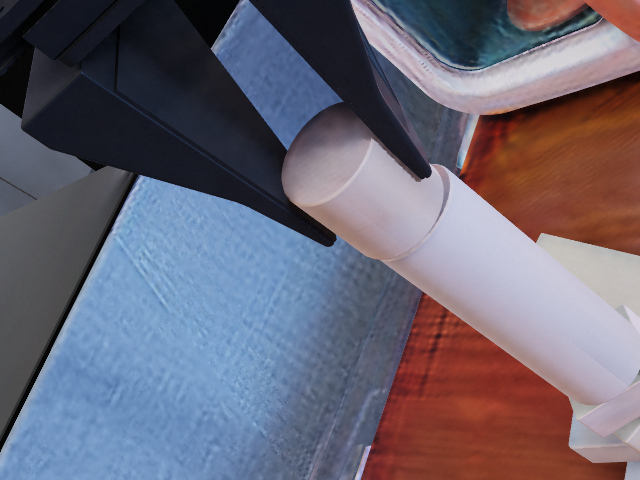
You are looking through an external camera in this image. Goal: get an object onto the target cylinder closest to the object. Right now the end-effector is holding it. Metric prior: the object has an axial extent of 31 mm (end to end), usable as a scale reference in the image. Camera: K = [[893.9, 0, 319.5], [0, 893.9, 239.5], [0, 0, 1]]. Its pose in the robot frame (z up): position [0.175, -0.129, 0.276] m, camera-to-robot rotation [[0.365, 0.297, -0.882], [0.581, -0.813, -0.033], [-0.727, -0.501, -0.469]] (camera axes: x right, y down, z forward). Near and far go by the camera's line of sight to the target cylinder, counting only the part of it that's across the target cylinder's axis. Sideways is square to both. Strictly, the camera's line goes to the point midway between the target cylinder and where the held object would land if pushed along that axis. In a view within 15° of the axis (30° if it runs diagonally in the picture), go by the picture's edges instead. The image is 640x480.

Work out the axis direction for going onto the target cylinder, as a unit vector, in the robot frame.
[0.00, 0.00, -1.00]
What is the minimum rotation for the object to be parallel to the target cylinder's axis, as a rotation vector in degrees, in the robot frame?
[0, -11, 0]
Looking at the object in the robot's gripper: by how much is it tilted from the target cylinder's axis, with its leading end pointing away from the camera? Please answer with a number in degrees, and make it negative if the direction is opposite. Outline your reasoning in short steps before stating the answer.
If it were straight, the object would be seen about 59° from end-on
It's seen about 48° from end-on
Its tail end leans 59 - 48 = 11° nearer to the camera, so its leading end points further from the camera
=> 11
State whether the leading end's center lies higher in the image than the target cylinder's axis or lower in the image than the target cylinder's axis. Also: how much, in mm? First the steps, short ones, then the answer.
Leading end at [398, 210], target cylinder at [407, 210]
Gap along the axis ≈ 2.9 mm
Pushed straight on, it lands at [405, 216]
Its miss has a component of 6.0 px toward the bottom of the picture
Scale that way ≈ 3.78 px/mm
Offset = 6.0 / 3.78 = 1.6 mm
=> lower, 1.6 mm
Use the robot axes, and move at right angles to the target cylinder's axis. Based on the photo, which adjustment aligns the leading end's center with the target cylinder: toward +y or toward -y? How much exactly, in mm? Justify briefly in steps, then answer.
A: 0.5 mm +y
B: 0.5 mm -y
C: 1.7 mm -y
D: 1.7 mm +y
Move toward the bottom of the picture ≈ -1.6 mm, along [-0.06, -1.00, 0.00]
Move further from the camera ≈ 1.0 mm, along [-1.00, 0.06, 0.00]
y: -1.6 × -1.0 + 1.0 × 0.06 = 1.7 mm
=> D
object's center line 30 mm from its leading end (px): [326, 153]
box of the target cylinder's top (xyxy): [367, 162, 451, 259]
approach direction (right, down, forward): [0.73, 0.50, 0.47]
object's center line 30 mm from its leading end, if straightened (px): [315, 148]
